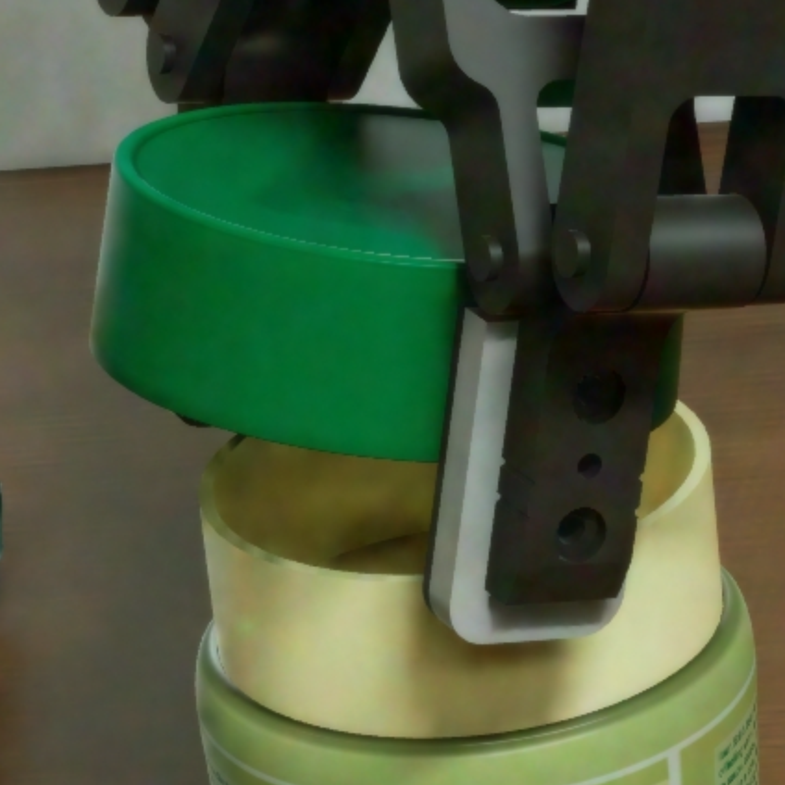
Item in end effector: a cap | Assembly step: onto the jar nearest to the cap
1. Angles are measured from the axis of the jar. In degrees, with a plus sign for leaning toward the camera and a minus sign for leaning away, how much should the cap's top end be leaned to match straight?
+6°
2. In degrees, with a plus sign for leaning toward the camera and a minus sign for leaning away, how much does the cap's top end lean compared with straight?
-6°
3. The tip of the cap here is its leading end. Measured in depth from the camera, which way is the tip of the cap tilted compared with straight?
Toward the camera
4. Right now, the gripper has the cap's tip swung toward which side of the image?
Left
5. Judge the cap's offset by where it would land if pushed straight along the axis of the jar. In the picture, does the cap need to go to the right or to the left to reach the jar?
It needs to go to the right.
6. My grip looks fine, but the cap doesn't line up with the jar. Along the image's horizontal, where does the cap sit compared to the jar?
To the left of it.
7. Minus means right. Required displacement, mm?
-6.9 mm
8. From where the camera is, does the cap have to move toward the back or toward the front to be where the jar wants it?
back
